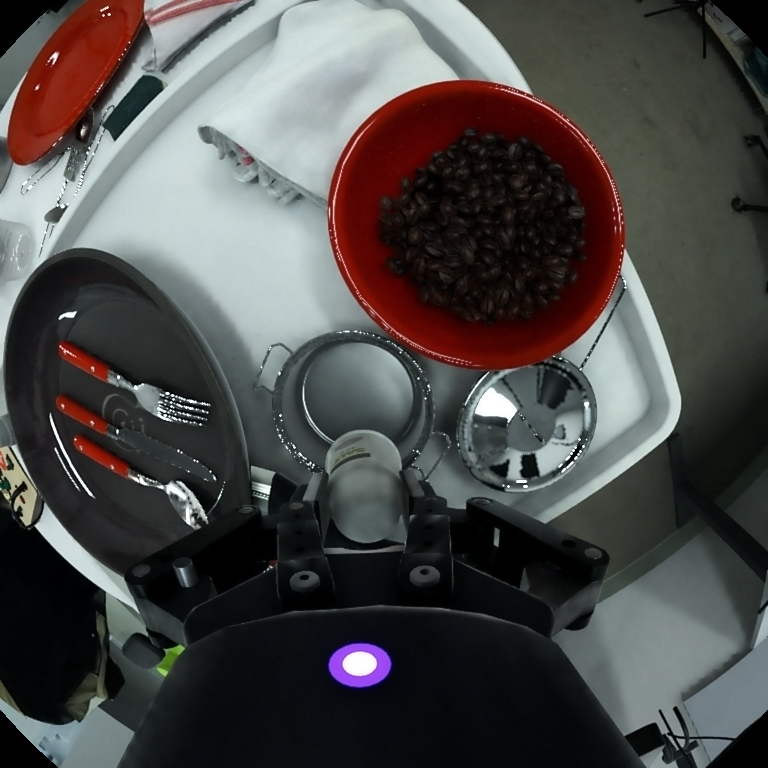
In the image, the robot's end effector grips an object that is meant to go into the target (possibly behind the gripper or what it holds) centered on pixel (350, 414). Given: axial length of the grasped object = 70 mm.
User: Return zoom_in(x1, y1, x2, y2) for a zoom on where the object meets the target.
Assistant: zoom_in(150, 220, 540, 610)
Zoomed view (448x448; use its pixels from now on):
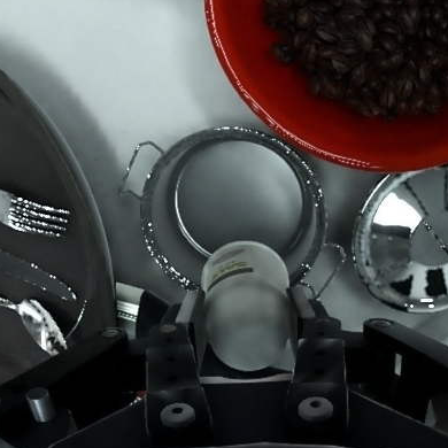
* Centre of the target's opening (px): [230, 223]
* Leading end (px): [245, 282]
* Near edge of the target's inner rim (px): [258, 134]
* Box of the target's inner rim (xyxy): [143, 130, 324, 302]
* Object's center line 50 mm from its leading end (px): [247, 321]
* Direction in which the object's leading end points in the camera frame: [-0.08, -0.09, 0.99]
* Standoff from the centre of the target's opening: 6.6 mm
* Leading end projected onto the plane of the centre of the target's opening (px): [246, 276]
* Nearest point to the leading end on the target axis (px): [228, 227]
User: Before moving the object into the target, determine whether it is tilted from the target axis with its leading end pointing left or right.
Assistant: Left
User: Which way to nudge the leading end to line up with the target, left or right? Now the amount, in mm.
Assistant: Left, 16.7 mm
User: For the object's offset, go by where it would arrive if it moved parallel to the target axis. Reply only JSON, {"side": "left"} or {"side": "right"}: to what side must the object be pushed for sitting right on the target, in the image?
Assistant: {"side": "left"}
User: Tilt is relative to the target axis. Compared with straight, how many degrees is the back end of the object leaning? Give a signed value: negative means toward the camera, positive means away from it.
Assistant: -11.9°
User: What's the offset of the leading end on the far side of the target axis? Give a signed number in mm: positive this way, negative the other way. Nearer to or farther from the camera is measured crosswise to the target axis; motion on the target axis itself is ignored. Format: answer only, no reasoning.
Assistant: 27.1
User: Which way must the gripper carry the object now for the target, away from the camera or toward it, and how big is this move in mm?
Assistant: Toward the camera, 27.1 mm.
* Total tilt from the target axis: 12.8°
